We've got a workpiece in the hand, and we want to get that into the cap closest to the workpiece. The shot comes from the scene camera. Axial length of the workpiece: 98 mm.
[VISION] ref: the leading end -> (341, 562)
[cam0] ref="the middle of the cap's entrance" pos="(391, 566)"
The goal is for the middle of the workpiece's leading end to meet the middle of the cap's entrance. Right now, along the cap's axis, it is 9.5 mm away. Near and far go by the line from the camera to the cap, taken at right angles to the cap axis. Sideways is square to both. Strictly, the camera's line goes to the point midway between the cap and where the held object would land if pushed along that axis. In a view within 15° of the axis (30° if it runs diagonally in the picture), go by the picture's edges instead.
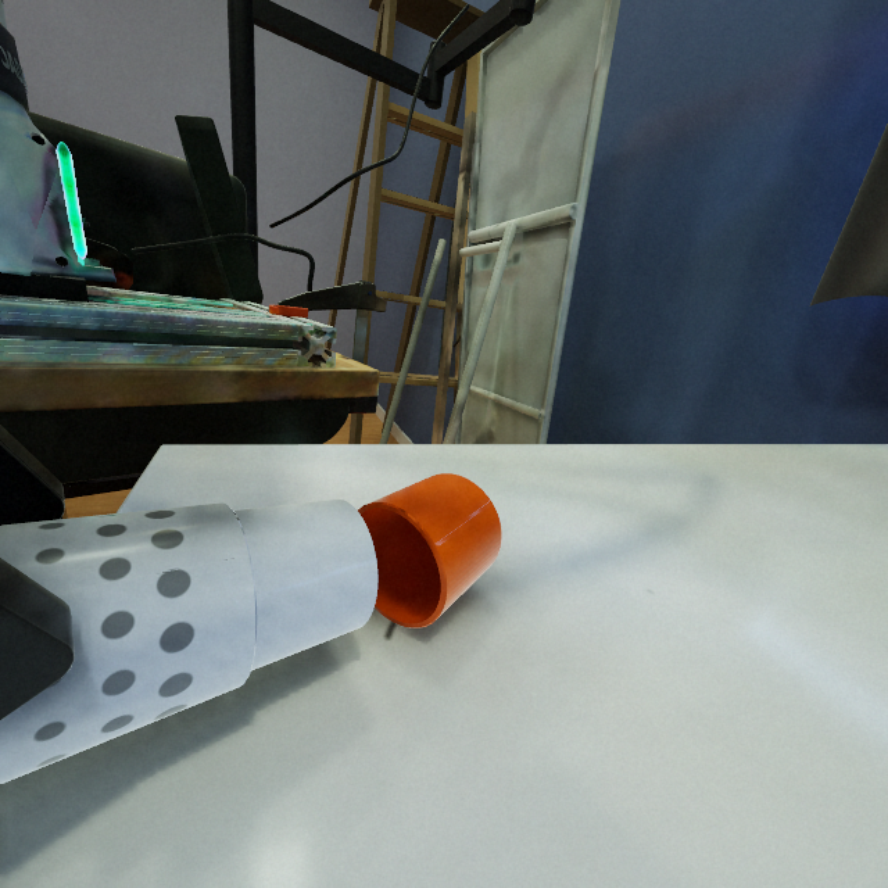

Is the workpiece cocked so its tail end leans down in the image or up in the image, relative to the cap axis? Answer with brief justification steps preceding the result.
Leading end at (341, 562)
30 mm back along its center line: (135, 613)
If it were straight, that would be at (152, 670)
The difference has a component of 60.6 px up in the image
At about 7.86 px/mm, that's 60.6 / 7.86 = 7.7 mm
Its tail end leans asin(7.7 / 30) = 15° that way, so its leading end points down in the image
So: Up
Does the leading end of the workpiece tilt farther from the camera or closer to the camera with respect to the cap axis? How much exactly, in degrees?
Closer, 4°
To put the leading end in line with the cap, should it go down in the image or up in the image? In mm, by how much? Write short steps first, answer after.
Leading end at (341, 562), cap at (391, 566)
Gap along the axis ≈ 9.5 mm
Pushed straight in, it lands at (378, 542)
Its miss has a component of 27.4 px up in the image
Scale that way ≈ 4.97 px/mm
Offset = 27.4 / 4.97 = 5.5 mm
So: Down, 5.5 mm
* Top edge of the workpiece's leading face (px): (326, 504)
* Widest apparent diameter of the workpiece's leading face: 132 px
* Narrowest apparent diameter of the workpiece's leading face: 62 px
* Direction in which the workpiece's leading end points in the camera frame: [0.72, -0.01, 0.69]
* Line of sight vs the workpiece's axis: 62°
